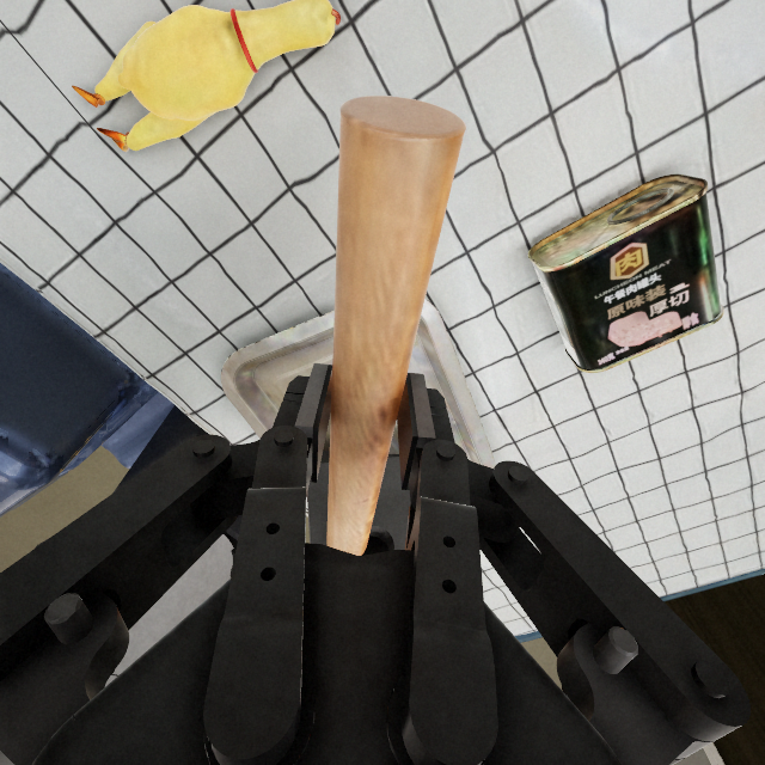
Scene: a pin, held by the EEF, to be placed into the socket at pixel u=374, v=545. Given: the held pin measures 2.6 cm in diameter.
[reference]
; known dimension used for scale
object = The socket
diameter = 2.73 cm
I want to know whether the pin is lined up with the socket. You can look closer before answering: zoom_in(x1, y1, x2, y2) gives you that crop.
zoom_in(250, 460, 420, 630)
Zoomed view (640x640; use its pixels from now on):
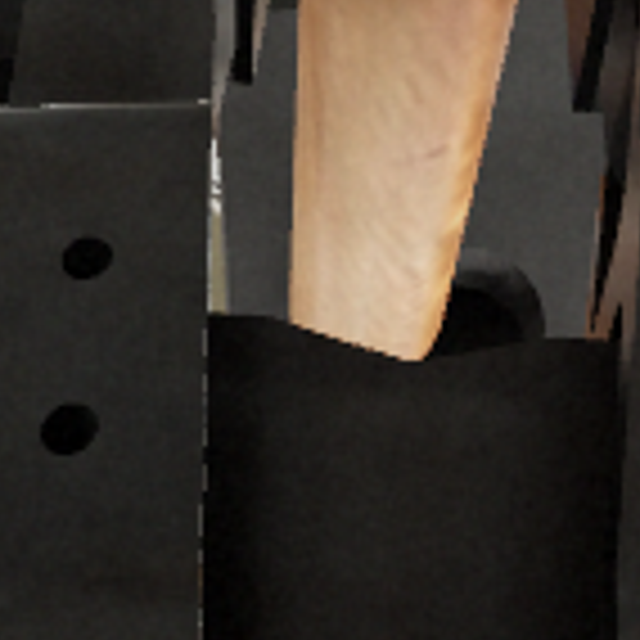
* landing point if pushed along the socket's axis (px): (361, 332)
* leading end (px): (367, 303)
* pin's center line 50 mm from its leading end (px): (383, 180)

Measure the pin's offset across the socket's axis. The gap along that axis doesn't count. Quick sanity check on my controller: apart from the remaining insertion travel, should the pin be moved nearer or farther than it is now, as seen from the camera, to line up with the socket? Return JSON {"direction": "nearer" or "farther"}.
{"direction": "farther"}

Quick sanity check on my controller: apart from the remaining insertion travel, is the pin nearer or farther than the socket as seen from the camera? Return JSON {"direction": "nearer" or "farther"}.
{"direction": "nearer"}
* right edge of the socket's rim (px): (543, 344)
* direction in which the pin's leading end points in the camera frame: [-0.11, 0.66, 0.75]
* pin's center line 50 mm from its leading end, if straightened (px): (391, 179)
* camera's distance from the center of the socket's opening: 28.9 cm
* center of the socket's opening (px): (469, 322)
